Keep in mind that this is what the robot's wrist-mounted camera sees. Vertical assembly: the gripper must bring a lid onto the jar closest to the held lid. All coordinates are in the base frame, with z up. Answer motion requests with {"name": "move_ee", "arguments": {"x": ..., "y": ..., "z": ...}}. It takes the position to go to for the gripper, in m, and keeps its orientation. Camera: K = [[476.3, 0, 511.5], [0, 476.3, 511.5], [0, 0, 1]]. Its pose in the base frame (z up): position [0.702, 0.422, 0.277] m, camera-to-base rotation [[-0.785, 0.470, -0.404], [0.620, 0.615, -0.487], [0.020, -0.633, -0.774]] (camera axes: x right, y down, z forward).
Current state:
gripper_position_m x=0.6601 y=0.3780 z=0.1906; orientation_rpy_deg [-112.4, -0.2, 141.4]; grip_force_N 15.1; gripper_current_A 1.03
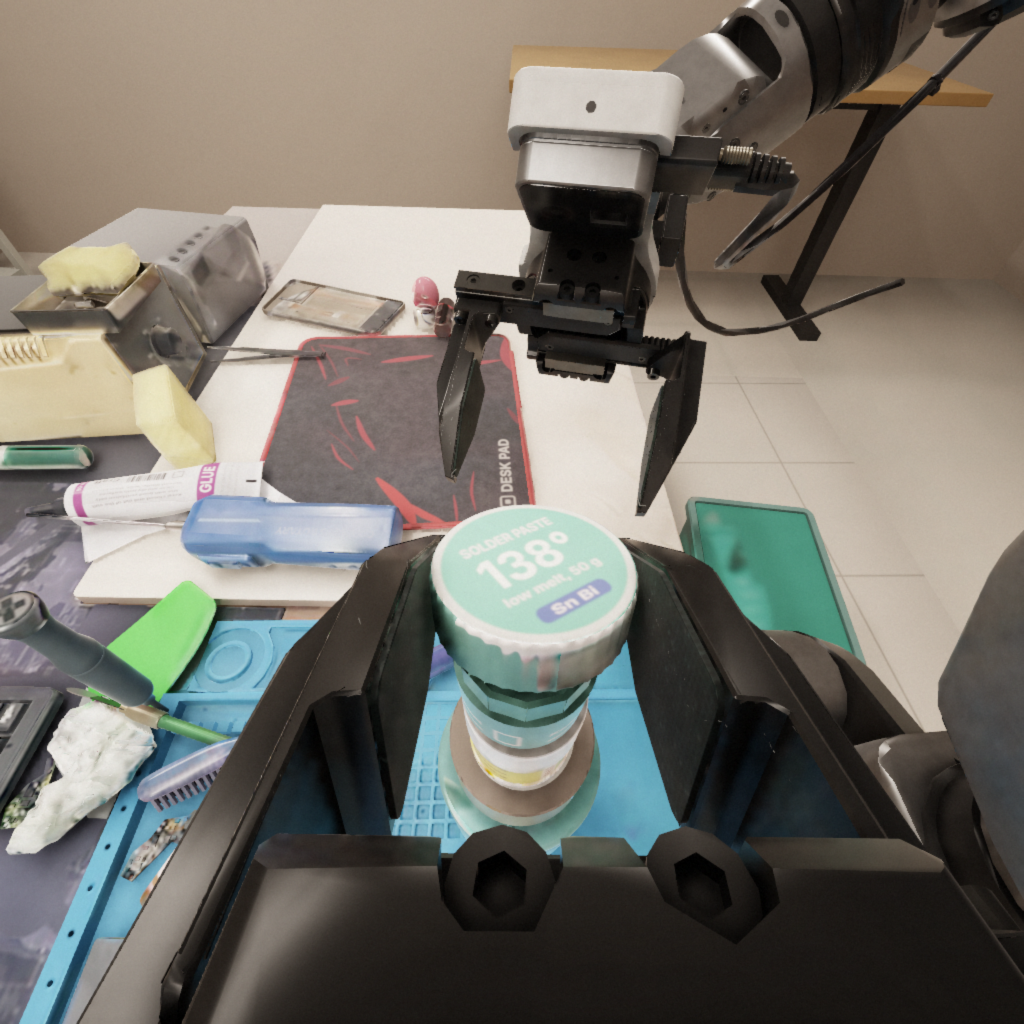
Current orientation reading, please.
[-112.4, -0.2, 141.4]
